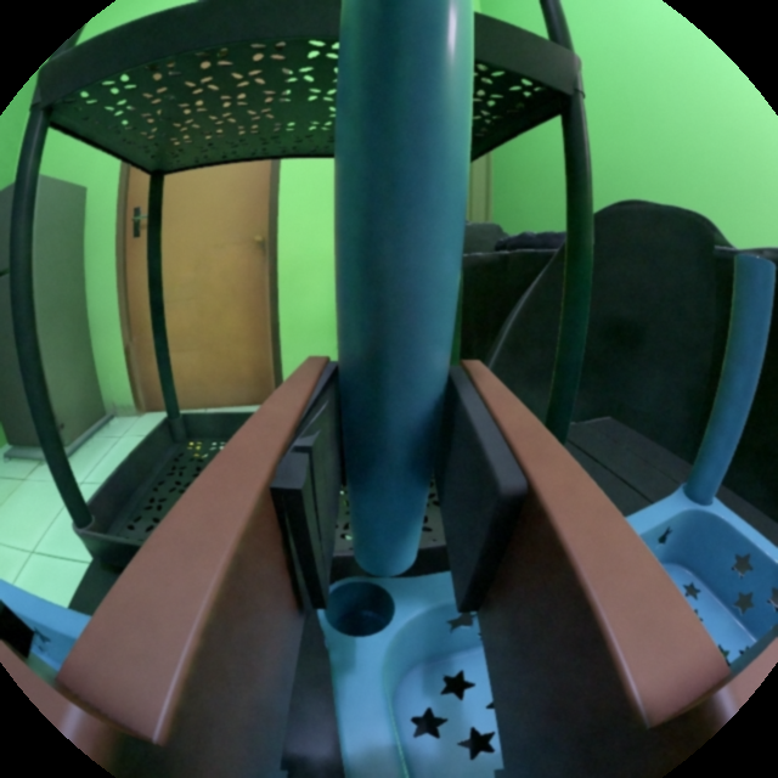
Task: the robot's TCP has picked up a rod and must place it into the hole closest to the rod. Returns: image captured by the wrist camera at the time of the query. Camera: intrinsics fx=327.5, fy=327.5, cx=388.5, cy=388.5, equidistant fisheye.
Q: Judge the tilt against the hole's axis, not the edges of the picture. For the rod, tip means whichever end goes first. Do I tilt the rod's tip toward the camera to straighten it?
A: Yes.
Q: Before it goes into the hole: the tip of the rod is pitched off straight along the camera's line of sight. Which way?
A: Away from the lens
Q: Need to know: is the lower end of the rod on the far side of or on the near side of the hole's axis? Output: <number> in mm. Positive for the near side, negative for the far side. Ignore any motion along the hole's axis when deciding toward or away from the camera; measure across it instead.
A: -12
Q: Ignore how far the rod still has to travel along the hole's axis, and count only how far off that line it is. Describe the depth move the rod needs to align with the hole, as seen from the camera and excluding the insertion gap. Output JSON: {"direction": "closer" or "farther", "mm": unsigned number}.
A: {"direction": "closer", "mm": 12}
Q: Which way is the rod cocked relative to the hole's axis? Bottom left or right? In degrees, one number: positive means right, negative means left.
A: 0
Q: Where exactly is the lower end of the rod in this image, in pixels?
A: [385, 552]
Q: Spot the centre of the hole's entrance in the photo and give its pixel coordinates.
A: [359, 606]
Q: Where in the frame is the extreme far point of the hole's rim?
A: [359, 580]
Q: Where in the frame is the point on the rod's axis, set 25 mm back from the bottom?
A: [387, 492]
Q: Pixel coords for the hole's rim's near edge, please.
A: [358, 636]
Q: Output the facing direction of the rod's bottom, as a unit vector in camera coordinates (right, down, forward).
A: [-0.03, 0.88, 0.46]
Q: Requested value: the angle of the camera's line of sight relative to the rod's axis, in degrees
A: 34
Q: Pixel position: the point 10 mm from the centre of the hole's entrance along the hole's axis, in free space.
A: [357, 587]
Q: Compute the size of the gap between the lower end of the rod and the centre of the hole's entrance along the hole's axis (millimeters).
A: 11
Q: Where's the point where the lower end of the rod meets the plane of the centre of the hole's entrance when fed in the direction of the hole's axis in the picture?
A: [384, 574]
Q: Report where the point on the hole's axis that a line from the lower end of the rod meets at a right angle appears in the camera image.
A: [357, 585]
